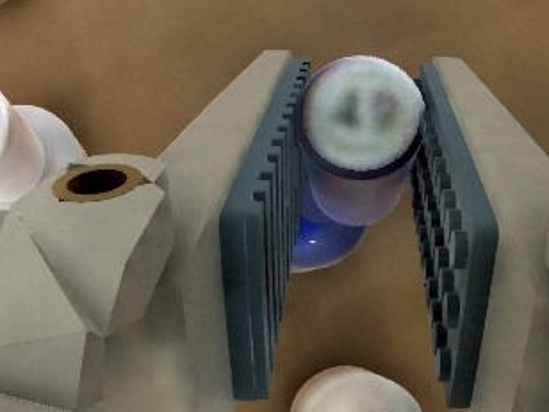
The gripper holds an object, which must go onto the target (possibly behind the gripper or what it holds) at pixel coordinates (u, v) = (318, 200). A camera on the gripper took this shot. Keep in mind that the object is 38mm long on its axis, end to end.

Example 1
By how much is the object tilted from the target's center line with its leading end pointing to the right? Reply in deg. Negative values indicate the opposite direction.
+14
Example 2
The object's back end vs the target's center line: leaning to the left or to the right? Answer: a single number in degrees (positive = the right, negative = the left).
-14
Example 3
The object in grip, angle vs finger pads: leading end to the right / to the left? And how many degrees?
0°
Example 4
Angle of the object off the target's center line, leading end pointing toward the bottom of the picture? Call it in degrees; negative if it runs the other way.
+4
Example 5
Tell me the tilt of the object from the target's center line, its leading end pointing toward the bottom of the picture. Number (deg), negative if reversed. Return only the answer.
+4
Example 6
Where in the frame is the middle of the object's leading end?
(356, 181)
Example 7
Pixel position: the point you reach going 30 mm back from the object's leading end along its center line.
(359, 131)
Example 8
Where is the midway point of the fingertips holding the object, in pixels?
(359, 122)
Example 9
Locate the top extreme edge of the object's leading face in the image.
(356, 137)
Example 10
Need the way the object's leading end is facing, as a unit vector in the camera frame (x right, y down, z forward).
[-0.05, 0.13, 0.99]
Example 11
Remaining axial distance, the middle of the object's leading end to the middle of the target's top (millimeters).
Unclear when looking along the axis: about 18 to 33 mm. A look from the side would settle it.
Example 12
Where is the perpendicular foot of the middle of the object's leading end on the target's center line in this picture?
(347, 182)
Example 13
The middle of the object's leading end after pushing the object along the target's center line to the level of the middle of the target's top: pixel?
(326, 199)
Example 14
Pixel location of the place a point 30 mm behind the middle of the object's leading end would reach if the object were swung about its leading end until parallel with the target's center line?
(413, 148)
